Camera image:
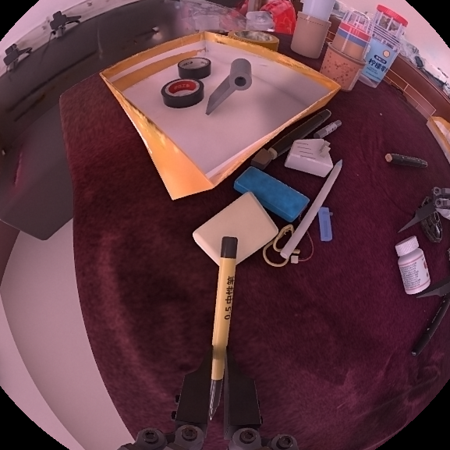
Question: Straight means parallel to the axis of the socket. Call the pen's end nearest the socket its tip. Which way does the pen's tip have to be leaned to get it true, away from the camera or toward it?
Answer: Away

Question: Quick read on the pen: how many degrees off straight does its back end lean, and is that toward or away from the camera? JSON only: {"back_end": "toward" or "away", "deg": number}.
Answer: {"back_end": "away", "deg": 13}

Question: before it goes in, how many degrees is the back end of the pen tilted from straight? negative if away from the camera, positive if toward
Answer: -13°
